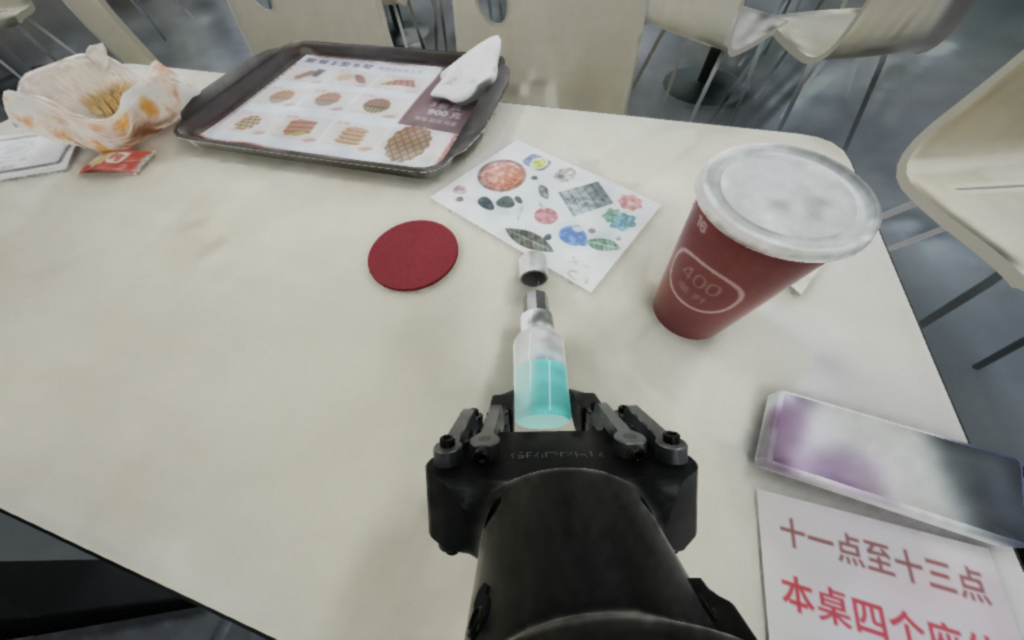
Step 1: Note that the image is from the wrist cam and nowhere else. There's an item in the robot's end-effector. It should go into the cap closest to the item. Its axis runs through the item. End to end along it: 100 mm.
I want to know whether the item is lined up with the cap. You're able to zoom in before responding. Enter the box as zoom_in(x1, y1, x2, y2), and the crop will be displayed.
zoom_in(410, 190, 610, 390)
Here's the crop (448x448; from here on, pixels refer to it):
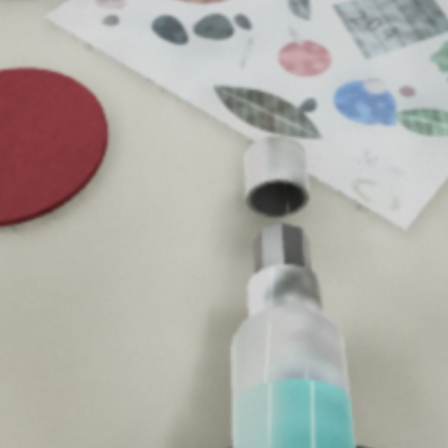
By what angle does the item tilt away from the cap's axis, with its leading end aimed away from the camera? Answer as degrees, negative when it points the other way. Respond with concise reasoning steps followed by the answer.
If it were straight, the item would be seen about 57° from end-on
It's seen about 52° from end-on
Its tail end leans 57 - 52 = 5° closer to the camera, so its leading end points farther from the camera
So: 5
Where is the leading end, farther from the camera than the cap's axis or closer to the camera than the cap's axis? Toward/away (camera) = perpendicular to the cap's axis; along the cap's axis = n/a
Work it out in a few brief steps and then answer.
Leading end at (281, 240), cap at (277, 199)
Gap along the axis ≈ 28.2 mm
Pushed straight in, it lands at (277, 178)
Its miss has a component of 20.5 px closer to the camera
Scale that way ≈ 1.58 px/mm
Offset = 20.5 / 1.58 = 13.0 mm
So: Closer
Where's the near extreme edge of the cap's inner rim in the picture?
(276, 182)
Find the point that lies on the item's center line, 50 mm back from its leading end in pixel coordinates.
(288, 363)
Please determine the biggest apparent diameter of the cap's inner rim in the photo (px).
54 px
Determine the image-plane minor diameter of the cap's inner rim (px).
32 px
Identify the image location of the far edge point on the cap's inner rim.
(278, 214)
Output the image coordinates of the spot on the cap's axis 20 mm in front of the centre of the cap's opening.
(279, 241)
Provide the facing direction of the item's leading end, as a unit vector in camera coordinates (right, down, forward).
[-0.01, -0.83, 0.56]
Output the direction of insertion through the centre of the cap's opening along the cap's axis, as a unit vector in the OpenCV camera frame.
[-0.01, -0.87, 0.49]
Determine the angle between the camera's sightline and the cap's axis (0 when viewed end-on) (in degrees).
53°
